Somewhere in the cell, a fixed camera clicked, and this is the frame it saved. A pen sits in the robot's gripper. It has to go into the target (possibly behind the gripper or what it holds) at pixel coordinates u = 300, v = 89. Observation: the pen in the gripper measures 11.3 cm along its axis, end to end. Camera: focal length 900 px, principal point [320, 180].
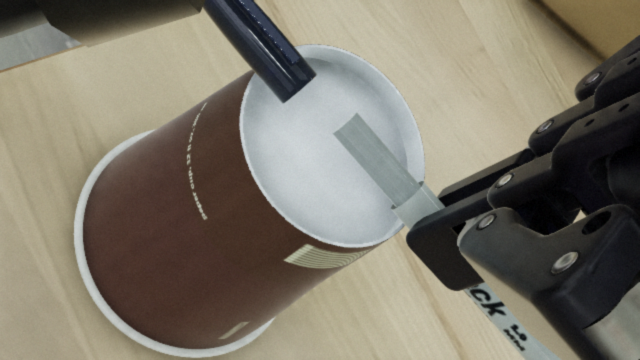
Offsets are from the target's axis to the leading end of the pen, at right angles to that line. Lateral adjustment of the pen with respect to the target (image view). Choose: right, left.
Left

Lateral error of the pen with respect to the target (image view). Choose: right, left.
Right

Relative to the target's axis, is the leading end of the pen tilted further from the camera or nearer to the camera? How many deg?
0°

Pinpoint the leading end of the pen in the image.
[344, 122]

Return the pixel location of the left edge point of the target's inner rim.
[285, 102]

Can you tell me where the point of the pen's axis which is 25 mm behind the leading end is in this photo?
[403, 190]

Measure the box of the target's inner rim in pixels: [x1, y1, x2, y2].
[285, 77, 314, 102]

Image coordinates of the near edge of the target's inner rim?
[300, 90]

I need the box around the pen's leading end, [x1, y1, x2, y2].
[332, 112, 356, 133]

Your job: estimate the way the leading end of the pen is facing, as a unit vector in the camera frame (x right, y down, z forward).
[-0.66, -0.75, -0.12]

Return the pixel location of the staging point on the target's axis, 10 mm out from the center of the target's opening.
[324, 117]

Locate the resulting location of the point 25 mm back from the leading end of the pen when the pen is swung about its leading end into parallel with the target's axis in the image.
[402, 191]

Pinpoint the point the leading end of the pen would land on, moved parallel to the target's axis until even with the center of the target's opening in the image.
[309, 81]
